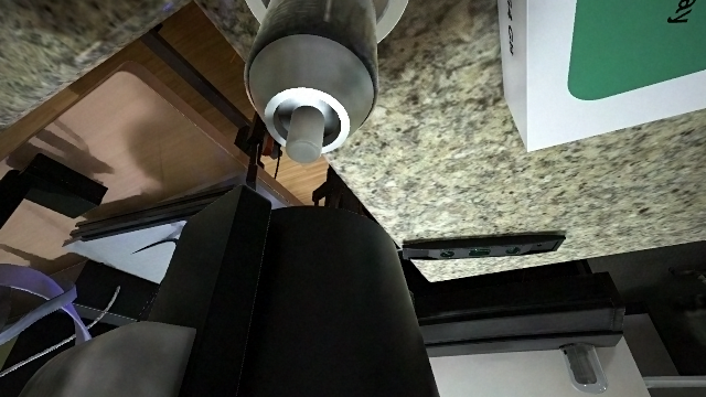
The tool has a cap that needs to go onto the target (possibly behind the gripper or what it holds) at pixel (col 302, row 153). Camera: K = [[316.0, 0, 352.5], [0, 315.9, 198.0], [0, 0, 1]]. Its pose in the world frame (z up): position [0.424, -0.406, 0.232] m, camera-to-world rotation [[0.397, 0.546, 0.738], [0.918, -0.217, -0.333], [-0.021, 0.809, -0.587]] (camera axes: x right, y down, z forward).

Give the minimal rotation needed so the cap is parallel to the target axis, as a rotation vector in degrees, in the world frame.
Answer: [13, 6, 0]
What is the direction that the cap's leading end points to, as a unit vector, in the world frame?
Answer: [0.11, -0.22, -0.97]
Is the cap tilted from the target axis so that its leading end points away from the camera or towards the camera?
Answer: Away
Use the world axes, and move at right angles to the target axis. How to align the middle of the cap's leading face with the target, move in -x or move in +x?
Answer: -x
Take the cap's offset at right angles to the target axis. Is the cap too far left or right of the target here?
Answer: right
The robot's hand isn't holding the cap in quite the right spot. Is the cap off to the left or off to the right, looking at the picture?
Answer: It's off to the right.
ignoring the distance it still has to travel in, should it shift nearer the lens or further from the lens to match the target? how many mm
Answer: nearer the lens, 5.8 mm
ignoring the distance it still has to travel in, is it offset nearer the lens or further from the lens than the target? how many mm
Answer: further from the lens, 5.8 mm
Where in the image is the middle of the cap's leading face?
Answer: [305, 272]
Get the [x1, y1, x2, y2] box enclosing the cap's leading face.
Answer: [203, 204, 396, 317]
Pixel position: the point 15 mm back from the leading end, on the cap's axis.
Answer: [306, 325]
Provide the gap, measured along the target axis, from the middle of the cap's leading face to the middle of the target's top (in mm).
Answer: 38.1
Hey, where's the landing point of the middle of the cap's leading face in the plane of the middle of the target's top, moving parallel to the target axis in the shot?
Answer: [317, 167]
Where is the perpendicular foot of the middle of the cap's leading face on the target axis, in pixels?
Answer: [285, 261]
